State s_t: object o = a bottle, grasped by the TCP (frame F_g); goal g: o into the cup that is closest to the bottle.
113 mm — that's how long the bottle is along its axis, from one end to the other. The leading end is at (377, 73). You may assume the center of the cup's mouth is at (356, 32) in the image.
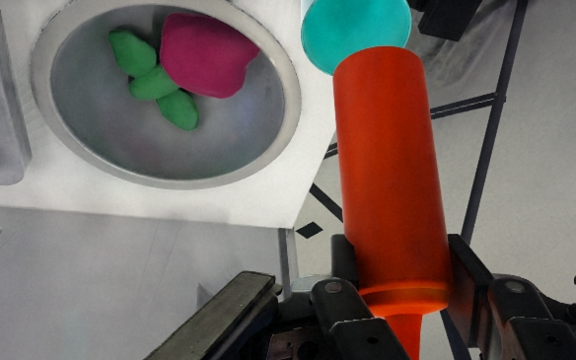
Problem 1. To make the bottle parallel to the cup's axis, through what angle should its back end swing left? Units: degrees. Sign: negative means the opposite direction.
-9
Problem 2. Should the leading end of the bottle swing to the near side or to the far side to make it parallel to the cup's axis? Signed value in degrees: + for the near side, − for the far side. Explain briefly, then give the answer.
Leading end at (377, 73)
50 mm back along its center line: (389, 191)
If it were straight, that would be at (407, 167)
The difference has a component of 23.2 px to the far side
At about 1.81 px/mm, that's 23.2 / 1.81 = 12.8 mm
Its back end leans asin(12.8 / 50) = 15° that way, so its leading end points to the near side
=> -15
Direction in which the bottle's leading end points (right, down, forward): [-0.04, -0.93, 0.36]
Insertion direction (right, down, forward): [-0.11, -0.78, 0.62]
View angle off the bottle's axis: 55°
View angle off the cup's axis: 34°
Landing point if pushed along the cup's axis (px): (364, 31)
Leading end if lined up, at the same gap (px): (369, 75)
